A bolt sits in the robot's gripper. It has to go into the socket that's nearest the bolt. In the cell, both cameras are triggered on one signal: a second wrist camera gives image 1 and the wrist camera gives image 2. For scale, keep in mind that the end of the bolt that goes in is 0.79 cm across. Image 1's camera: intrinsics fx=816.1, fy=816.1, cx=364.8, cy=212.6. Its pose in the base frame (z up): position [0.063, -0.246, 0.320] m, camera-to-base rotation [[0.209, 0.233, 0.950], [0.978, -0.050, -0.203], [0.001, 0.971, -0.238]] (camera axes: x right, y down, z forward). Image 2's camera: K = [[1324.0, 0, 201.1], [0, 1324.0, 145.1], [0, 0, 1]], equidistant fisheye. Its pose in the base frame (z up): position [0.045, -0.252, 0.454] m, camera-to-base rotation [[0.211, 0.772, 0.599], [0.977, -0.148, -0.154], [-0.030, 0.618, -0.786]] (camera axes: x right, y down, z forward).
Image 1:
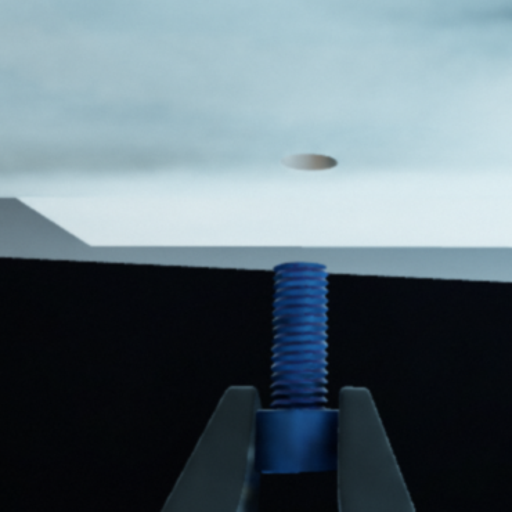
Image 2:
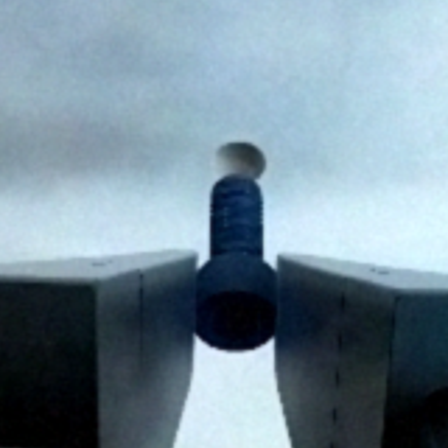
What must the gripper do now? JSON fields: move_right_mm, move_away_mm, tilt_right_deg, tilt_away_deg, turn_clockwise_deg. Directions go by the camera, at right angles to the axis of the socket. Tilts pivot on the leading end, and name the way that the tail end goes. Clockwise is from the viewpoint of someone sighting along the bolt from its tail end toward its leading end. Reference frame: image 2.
{"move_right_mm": 0.2, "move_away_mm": 8.8, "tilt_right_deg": 0, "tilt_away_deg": 1, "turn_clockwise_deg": 0}
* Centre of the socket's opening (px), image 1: (308,163)
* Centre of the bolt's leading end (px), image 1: (300,267)
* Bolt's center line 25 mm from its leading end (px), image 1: (298,448)
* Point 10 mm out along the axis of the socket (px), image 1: (307,224)
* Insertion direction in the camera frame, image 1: [0.00, -0.97, 0.24]
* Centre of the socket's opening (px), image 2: (238,163)
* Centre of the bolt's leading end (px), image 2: (236,194)
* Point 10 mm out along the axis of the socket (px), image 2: (237,202)
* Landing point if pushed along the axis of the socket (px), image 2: (237,122)
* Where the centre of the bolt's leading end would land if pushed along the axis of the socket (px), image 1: (303,145)
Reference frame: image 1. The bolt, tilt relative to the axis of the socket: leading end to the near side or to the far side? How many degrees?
Far side, 1°
